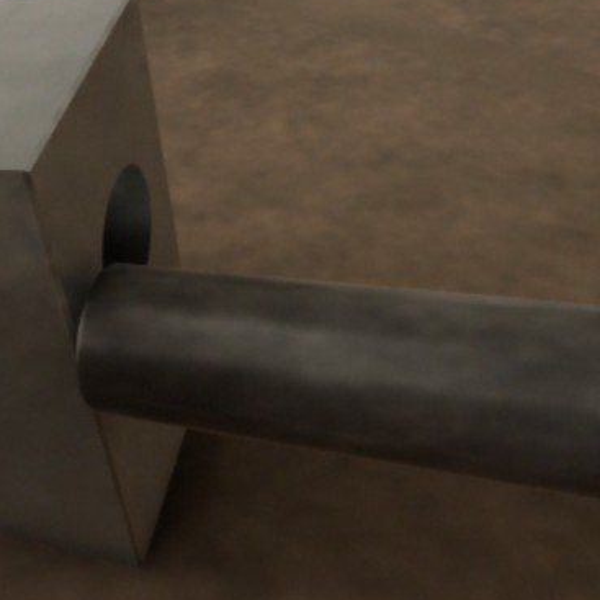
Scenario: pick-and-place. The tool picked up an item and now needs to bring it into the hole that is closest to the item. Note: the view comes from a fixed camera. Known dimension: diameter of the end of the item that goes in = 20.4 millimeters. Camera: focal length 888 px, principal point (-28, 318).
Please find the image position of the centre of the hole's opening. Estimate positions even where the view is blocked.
(128, 238)

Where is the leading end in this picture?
(104, 337)

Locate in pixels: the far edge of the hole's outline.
(150, 244)

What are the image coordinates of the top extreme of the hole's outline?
(135, 163)

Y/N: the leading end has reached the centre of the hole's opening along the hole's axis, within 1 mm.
Yes

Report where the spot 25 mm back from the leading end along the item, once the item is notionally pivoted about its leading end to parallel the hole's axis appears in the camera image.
(300, 358)

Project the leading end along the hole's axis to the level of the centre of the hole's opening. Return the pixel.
(98, 336)

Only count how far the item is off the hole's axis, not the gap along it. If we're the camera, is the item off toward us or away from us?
toward us

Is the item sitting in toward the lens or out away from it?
in

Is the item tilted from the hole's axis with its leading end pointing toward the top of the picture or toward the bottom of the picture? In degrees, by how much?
1 deg up
